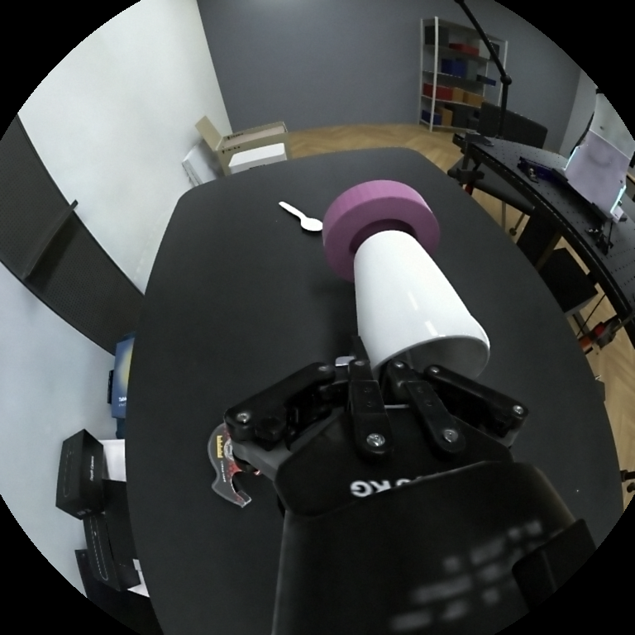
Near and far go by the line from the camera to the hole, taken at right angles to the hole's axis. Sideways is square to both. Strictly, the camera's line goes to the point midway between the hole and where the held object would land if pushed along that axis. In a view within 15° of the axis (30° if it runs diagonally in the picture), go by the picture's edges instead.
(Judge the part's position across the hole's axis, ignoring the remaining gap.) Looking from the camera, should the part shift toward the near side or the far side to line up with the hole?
Far side
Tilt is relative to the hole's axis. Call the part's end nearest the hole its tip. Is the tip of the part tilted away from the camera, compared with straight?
Yes
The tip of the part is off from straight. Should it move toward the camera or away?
toward
